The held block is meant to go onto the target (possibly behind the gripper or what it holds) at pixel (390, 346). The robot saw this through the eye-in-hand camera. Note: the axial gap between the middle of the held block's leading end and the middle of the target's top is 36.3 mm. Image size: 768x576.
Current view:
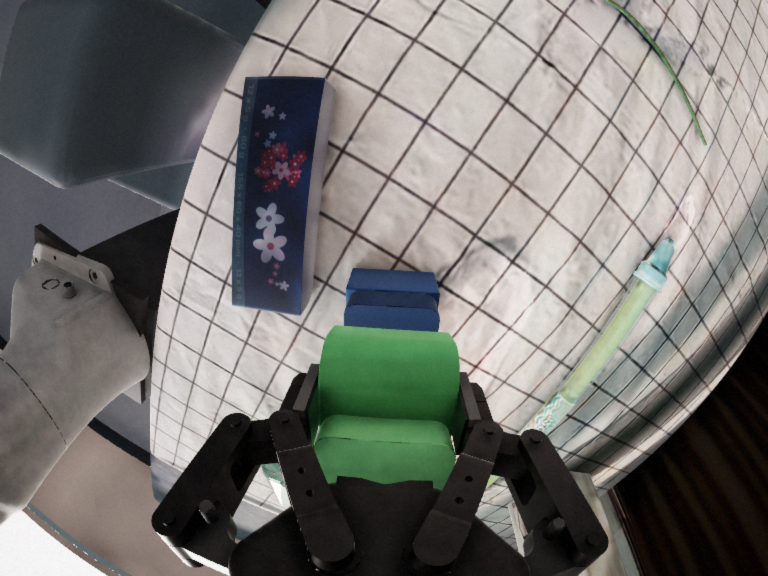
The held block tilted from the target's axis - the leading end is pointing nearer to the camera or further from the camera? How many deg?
18° further
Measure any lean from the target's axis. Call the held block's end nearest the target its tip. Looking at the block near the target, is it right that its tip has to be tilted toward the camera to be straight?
Yes
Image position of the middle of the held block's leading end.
(387, 383)
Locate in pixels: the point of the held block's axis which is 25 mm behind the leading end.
(387, 403)
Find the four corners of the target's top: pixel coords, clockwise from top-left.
(343, 302), (442, 308), (430, 383), (344, 379)
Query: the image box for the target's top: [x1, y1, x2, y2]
[343, 302, 442, 383]
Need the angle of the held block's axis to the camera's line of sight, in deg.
23
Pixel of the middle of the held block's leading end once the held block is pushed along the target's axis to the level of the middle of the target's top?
(389, 346)
